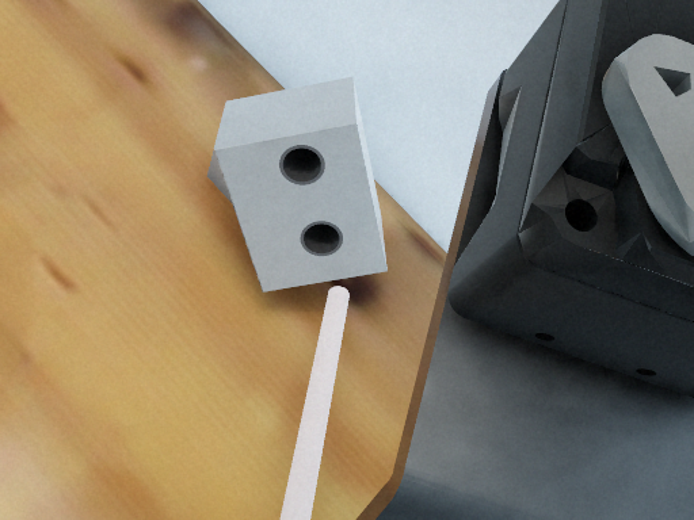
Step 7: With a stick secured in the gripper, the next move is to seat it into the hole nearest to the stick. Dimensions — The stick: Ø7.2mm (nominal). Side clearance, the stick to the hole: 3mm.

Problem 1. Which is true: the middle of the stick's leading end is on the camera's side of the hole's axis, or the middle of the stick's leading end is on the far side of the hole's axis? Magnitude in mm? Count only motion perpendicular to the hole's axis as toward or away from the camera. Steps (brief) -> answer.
Leading end at [339, 293], hole at [321, 238]
Gap along the axis ≈ 27.5 mm
Pushed straight in, it lands at [337, 246]
Its miss has a component of 7.9 px away from the camera
Scale that way ≈ 2.22 px/mm
Offset = 7.9 / 2.22 = 3.6 mm
=> far side, 3.6 mm

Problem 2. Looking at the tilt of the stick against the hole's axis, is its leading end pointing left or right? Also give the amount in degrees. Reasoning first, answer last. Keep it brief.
Leading end at [339, 293]
50 mm back along its center line: [318, 401]
If it were straight, that would be at [341, 404]
The difference has a component of 23.3 px left
At about 3.51 px/mm, that's 23.3 / 3.51 = 6.6 mm
Its back end leans asin(6.6 / 50) = 8° that way, so its leading end points right
=> right, 8 degrees

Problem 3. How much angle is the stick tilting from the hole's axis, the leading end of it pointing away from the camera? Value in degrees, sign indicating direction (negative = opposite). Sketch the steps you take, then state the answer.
If it were straight, the stick would be seen about 39° from end-on
It's seen about 39° from end-on
Its back end leans 39 - 39 = 0°
=> 0
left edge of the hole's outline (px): [303, 239]
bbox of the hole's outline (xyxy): [303, 224, 339, 253]
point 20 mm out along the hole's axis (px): [321, 272]
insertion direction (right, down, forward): [-0.02, -0.59, 0.80]
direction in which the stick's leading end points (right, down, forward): [0.11, -0.58, 0.81]
